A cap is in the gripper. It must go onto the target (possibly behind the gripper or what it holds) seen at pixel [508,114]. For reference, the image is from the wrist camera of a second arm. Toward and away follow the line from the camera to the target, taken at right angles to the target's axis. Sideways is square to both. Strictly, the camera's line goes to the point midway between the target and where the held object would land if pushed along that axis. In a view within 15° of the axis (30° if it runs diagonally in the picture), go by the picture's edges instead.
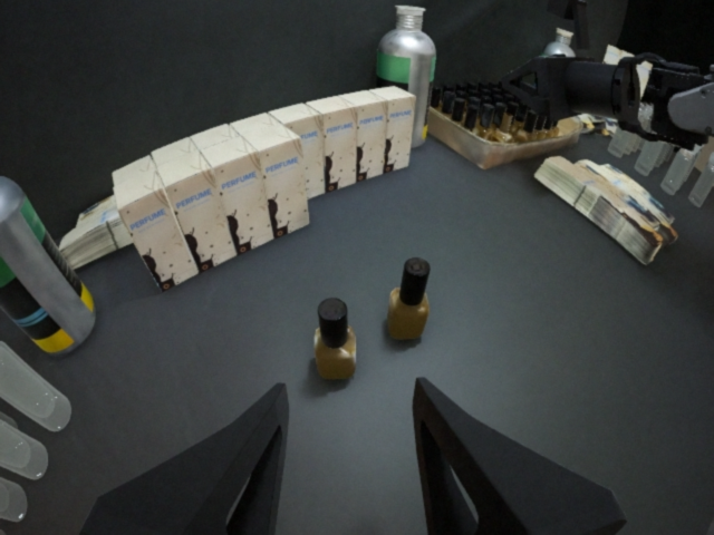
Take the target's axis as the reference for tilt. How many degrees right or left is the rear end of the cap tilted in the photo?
7° left.
